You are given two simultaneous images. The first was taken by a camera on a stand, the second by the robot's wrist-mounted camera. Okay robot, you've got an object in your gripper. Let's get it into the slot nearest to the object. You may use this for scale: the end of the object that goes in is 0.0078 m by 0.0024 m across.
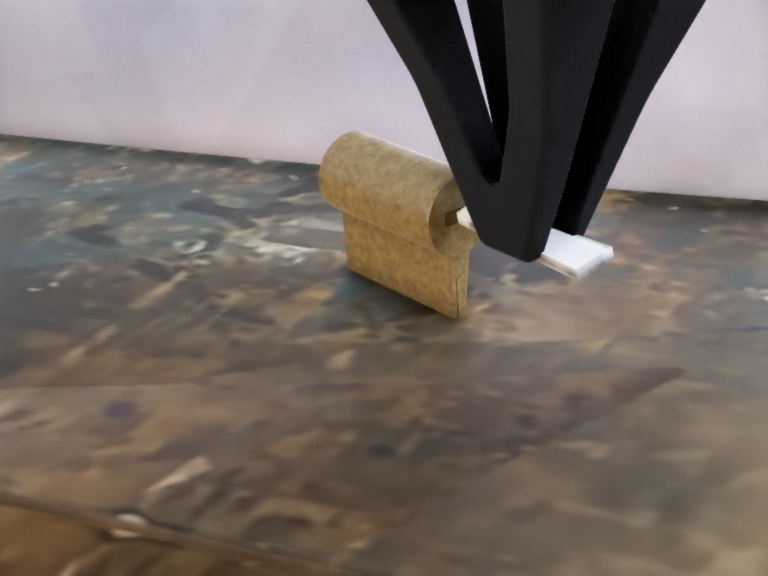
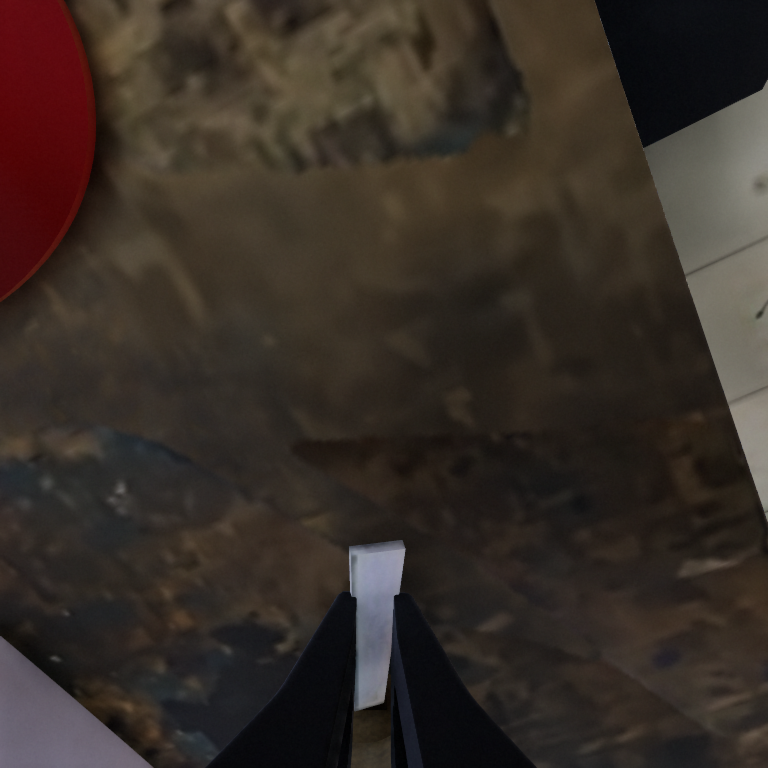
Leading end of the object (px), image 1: [464, 210]
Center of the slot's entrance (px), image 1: [461, 214]
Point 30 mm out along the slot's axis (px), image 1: [569, 258]
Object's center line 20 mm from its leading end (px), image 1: [531, 237]
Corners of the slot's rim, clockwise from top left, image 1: [444, 212], [477, 202], [477, 216], [444, 227]
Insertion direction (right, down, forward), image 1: [-0.63, -0.30, 0.72]
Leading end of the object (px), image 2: [368, 704]
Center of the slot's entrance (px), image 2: [365, 703]
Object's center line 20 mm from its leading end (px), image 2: [372, 626]
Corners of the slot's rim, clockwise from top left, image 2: [344, 696], [387, 696], [387, 710], [343, 710]
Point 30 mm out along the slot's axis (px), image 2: [362, 580]
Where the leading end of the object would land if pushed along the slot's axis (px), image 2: [368, 710]
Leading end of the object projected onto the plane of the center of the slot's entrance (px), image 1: [459, 207]

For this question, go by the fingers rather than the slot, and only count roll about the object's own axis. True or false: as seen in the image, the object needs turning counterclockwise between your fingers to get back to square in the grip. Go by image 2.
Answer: False

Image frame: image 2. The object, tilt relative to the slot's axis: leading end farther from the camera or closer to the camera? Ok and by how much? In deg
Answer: 2° farther

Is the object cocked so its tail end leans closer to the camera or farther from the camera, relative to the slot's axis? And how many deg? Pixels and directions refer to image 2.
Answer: 2° closer

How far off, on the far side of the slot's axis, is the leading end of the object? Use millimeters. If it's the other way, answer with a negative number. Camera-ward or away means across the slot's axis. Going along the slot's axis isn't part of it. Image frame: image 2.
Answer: -1.6

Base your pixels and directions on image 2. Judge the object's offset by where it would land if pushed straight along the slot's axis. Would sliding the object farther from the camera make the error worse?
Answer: No

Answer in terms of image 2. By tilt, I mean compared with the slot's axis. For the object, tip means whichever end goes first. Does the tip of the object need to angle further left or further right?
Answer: Further right

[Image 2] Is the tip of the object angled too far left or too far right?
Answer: Too far left

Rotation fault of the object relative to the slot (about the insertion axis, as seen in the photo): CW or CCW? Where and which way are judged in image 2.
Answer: CCW

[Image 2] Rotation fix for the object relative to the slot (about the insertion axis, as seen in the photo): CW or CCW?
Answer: CW
